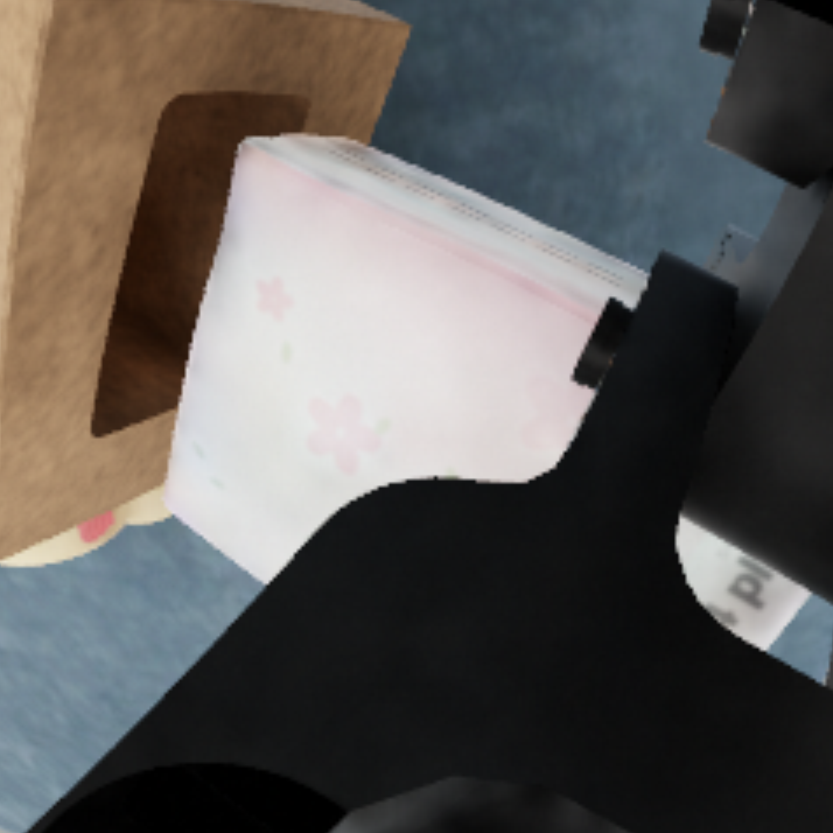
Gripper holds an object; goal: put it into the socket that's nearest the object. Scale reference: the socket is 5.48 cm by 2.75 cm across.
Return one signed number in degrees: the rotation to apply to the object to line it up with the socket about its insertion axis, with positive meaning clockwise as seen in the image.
-4
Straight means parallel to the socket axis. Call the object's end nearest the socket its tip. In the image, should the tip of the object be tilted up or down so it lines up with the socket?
up
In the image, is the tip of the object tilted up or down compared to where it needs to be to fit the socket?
down
